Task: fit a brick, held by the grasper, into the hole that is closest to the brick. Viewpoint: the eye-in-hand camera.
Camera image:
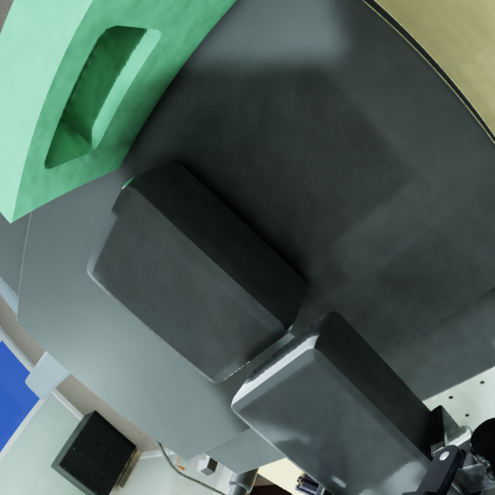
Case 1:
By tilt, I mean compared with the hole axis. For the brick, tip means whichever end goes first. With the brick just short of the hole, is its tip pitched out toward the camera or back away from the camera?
Back away from the camera

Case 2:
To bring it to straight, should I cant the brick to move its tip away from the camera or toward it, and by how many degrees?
Tip toward the camera, 8.3°

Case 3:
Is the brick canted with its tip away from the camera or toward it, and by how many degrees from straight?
Tip away from the camera, 8.3°

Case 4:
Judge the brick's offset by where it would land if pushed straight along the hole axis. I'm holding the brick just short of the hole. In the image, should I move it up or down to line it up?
up

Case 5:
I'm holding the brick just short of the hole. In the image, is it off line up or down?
down

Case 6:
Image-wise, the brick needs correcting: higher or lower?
Higher

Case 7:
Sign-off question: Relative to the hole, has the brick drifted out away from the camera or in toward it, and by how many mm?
Out away from the camera, 21.6 mm
